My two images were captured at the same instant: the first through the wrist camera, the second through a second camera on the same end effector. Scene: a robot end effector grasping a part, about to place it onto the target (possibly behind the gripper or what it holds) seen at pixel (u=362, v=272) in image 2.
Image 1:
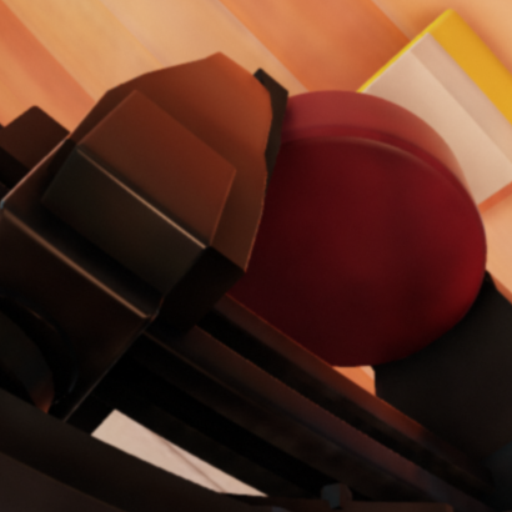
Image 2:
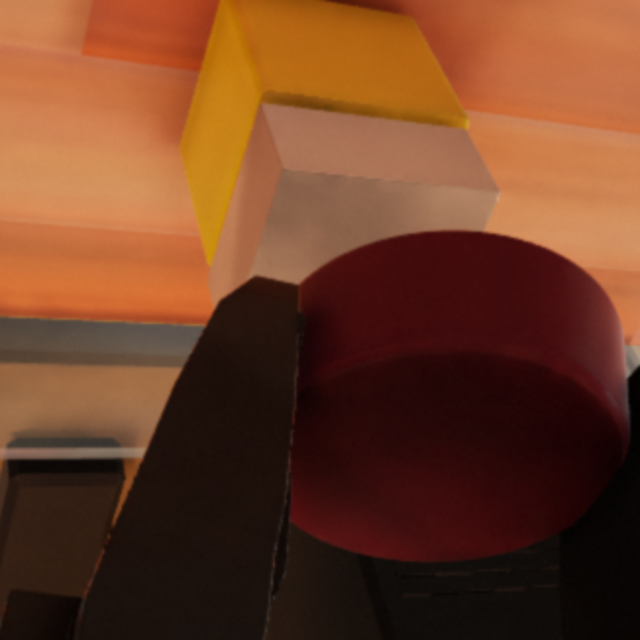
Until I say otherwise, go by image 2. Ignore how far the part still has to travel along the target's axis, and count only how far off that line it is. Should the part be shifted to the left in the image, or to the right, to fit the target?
It should be shifted to the left.
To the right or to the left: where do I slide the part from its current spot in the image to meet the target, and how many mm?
To the left, 6.0 mm
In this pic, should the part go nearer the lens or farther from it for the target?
Farther
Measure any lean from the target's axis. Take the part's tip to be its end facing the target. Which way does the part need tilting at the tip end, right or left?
Left
